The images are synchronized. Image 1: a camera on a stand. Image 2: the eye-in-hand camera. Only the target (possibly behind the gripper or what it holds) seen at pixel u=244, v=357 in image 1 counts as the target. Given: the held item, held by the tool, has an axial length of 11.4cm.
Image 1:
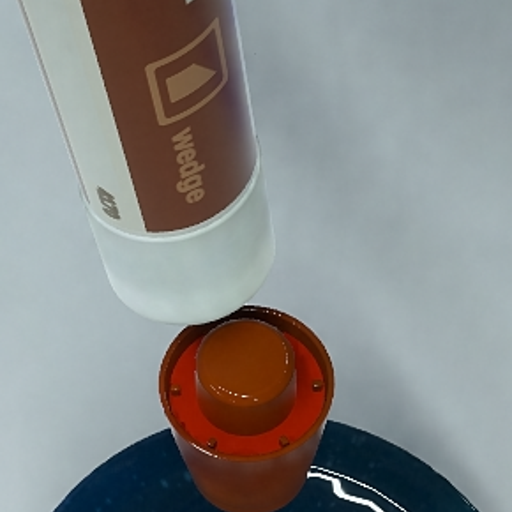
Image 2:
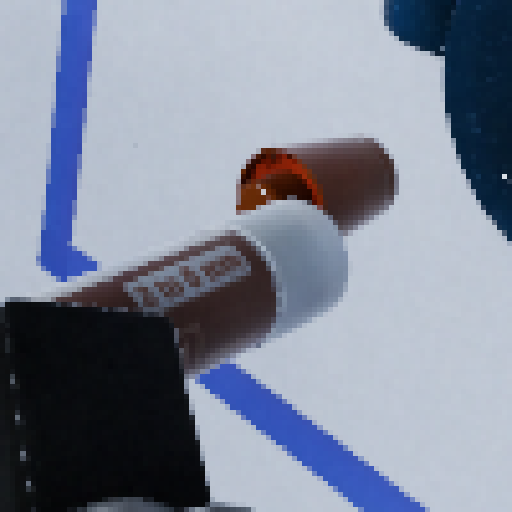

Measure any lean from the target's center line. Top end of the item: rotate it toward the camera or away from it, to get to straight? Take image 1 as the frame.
Toward
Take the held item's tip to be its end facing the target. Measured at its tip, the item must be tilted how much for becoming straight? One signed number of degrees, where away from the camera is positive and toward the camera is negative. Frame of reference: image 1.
+3°
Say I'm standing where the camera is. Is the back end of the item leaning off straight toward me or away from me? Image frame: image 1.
Away
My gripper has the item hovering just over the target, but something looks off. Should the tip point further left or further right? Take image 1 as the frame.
Further left.
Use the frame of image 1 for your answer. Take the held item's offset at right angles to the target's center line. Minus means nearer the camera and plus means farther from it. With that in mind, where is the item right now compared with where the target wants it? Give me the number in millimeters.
+11 mm
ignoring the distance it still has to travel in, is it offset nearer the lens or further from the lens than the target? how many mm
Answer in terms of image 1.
further from the lens, 11 mm
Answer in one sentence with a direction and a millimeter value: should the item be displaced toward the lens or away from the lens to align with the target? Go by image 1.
It should be displaced 11 mm toward the lens.
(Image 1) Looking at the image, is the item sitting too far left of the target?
Yes
